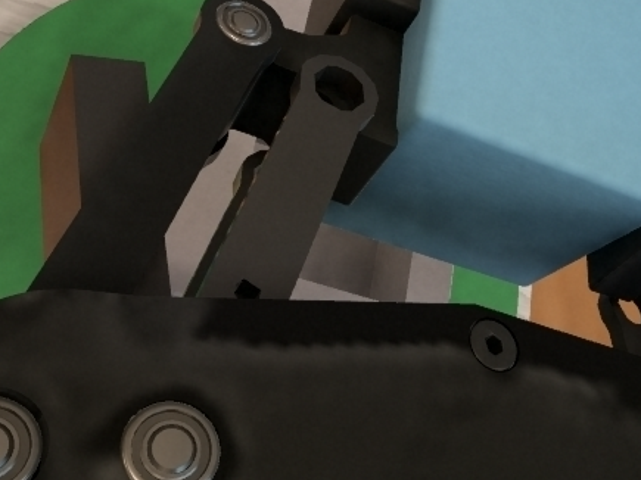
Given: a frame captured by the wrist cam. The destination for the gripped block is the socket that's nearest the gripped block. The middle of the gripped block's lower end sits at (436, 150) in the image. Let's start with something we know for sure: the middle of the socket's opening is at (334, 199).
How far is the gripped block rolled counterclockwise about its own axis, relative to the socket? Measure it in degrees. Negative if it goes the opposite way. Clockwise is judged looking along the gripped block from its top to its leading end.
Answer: 0

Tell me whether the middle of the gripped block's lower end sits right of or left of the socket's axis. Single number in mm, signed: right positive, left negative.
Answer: -2.3

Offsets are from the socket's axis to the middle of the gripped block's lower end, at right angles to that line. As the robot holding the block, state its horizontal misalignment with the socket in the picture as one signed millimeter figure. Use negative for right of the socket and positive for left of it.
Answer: +2.3 mm

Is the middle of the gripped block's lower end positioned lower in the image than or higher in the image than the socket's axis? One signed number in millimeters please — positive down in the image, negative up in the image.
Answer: +10.8

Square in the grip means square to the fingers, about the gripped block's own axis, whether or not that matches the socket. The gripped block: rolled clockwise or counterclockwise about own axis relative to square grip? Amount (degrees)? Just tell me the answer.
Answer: Counterclockwise, 1 deg

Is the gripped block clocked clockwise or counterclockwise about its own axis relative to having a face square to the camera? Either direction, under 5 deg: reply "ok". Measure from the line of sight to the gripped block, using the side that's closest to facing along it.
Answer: Counterclockwise

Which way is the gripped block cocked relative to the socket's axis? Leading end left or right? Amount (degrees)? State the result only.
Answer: 0 deg

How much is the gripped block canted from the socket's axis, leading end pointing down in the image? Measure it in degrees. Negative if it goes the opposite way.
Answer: -1
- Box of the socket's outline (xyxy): [226, 92, 427, 308]
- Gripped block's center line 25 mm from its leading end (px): (540, 59)
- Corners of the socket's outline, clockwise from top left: (267, 92), (427, 149), (404, 308), (226, 257)
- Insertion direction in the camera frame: [-0.46, 0.42, 0.78]
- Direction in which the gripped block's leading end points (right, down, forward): [-0.46, 0.40, 0.79]
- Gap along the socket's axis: 43.2 mm
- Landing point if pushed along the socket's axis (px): (317, 257)
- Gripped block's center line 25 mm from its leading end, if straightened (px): (540, 56)
